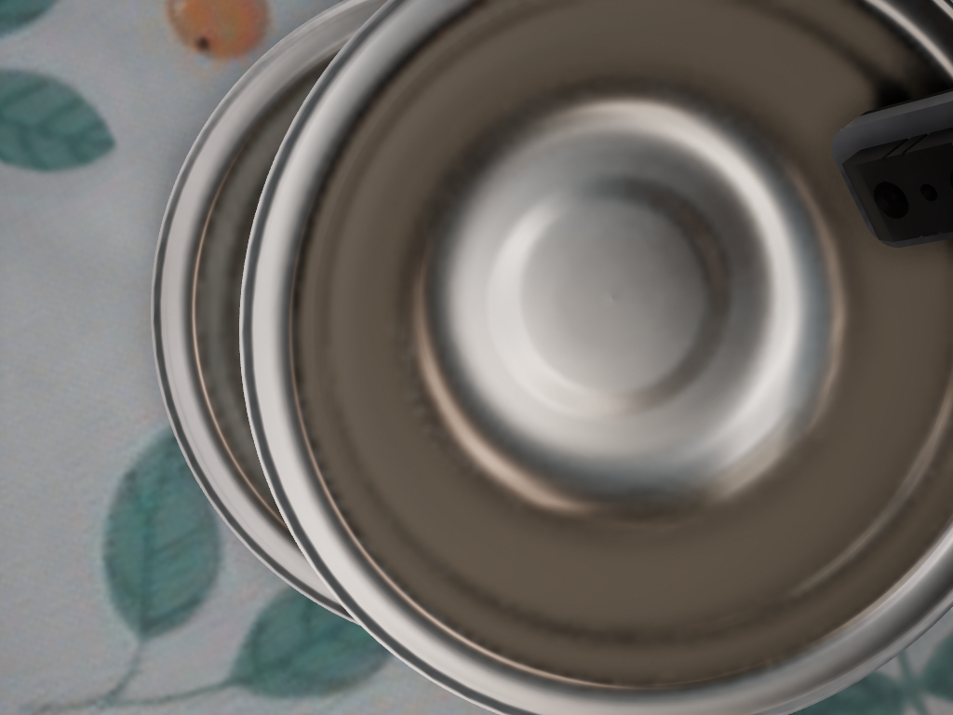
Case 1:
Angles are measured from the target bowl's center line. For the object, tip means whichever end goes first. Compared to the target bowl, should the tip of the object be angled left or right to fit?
Right.
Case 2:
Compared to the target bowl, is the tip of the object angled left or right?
Left.
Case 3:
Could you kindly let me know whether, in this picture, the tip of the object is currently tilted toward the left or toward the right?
The tip is tilted toward the left.
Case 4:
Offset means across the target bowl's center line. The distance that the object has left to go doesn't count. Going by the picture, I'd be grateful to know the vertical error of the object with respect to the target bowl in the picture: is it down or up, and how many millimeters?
Down, 0.9 mm
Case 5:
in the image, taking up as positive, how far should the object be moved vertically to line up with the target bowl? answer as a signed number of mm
+0.9 mm
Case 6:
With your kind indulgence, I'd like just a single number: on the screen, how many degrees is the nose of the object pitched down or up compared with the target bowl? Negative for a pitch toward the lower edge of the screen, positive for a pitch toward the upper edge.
+14°
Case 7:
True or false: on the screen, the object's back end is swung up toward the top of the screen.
False
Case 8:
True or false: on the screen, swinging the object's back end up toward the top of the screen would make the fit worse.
False
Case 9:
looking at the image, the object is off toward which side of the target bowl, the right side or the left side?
the right side
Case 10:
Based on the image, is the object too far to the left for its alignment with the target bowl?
No
